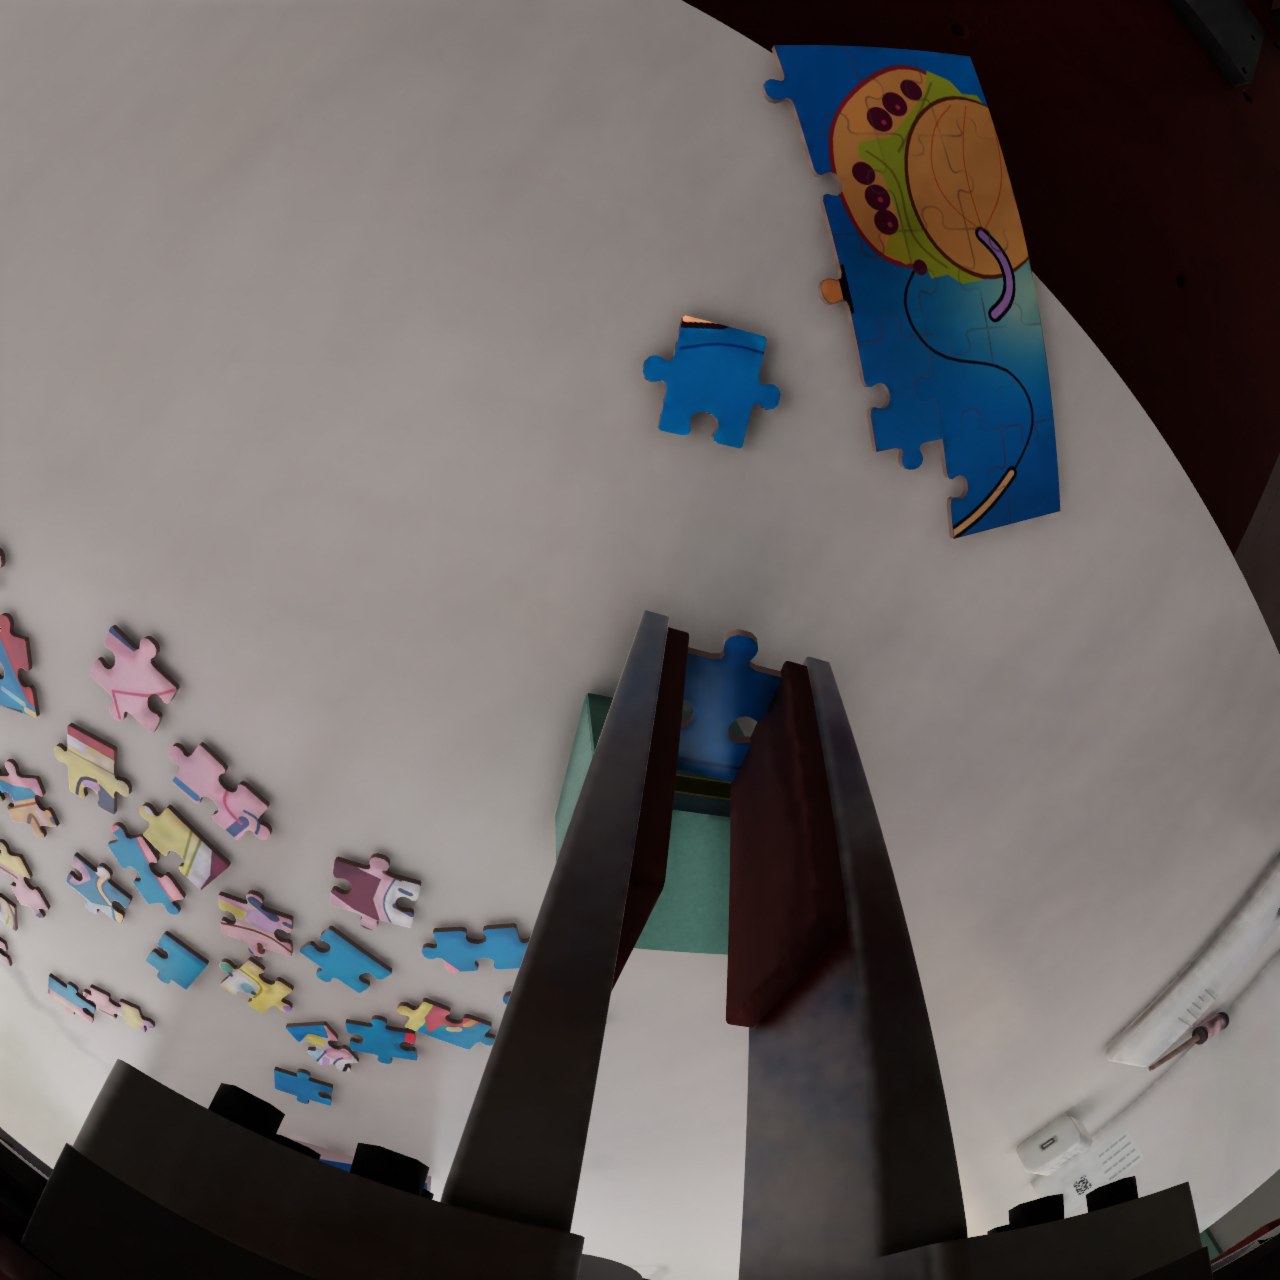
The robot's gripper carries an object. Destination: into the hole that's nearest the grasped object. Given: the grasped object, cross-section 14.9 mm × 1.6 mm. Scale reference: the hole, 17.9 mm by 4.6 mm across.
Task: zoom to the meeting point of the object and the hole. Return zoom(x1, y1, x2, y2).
zoom(540, 540, 850, 850)
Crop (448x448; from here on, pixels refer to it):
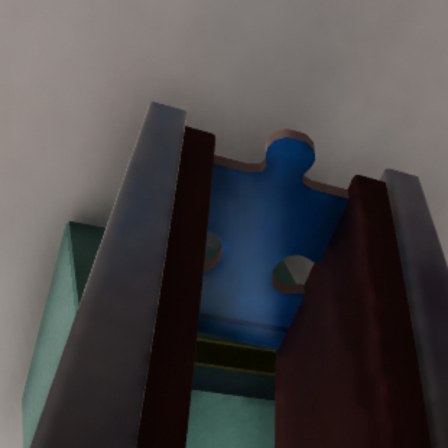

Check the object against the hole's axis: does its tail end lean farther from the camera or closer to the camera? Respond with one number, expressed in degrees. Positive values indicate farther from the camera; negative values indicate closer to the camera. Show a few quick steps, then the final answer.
If it were straight, the object would be seen about 62° from end-on
It's seen about 49° from end-on
Its tail end leans 62 - 49 = 13° closer to the camera, so its leading end points farther from the camera
So: -13

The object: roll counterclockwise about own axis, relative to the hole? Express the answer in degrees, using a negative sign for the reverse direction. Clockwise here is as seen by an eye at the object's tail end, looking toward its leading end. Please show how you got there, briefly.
Across its leading end, its midline runs from (147, 314) to (285, 347)
Matched to the hole, that would run from (147, 322) to (284, 339)
So it's rolled about 9° clockwise
So: -9

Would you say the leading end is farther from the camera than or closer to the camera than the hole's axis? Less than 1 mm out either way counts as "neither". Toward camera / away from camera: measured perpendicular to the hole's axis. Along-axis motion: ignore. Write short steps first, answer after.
Leading end at (217, 331), hole at (210, 353)
Gap along the axis ≈ 3.8 mm
Pushed straight in, it lands at (207, 361)
Its miss has a component of 8.7 px closer to the camera
Scale that way ≈ 4.57 px/mm
Offset = 8.7 / 4.57 = 1.9 mm
So: closer

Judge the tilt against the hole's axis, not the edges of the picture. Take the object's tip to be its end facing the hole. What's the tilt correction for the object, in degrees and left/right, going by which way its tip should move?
3° right

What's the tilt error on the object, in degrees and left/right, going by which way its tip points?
3° left
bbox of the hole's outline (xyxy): [127, 329, 292, 375]
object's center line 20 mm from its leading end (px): (279, 178)
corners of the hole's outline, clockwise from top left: (127, 329), (281, 353), (292, 375), (132, 352)
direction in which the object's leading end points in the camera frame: [-0.24, 0.81, 0.53]
